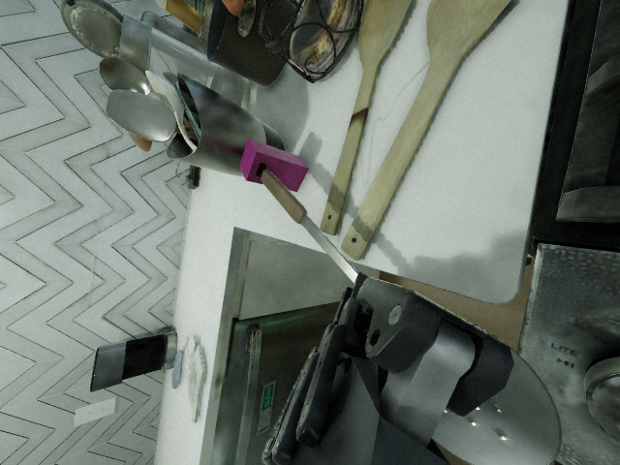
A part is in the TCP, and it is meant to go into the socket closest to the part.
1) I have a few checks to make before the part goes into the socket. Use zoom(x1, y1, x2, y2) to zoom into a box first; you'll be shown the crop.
zoom(230, 120, 330, 220)
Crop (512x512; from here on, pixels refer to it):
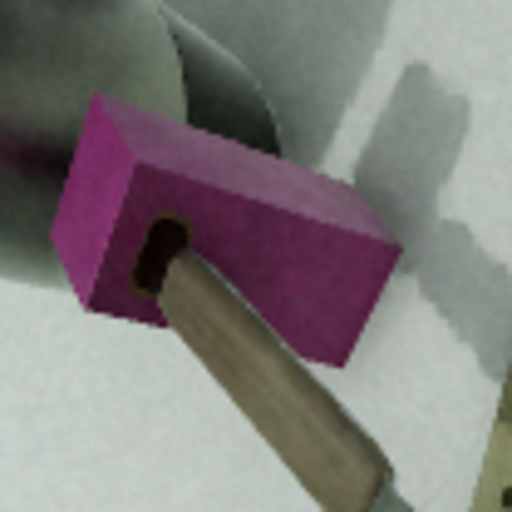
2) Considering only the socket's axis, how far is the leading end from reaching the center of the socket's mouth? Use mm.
3.8 mm
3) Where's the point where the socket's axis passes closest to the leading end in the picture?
(165, 263)
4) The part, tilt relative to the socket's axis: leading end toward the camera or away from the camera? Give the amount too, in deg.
Toward, 3°
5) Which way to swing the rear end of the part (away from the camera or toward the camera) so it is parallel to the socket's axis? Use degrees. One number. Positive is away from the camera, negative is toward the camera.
-3
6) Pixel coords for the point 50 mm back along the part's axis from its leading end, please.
(268, 382)
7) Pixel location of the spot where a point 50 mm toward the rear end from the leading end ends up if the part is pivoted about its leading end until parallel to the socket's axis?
(238, 390)
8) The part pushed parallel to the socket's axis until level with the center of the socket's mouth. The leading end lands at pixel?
(171, 269)
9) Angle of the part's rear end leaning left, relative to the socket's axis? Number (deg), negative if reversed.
-8
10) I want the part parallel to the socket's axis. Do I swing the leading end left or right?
Right
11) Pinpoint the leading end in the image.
(175, 277)
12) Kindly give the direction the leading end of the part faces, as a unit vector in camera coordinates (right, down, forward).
[-0.56, -0.64, 0.53]
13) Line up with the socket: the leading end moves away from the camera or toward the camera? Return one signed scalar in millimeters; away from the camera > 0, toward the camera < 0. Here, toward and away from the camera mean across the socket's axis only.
-4.8
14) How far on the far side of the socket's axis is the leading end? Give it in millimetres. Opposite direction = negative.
4.8
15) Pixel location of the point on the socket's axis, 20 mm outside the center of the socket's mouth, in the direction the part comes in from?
(183, 297)
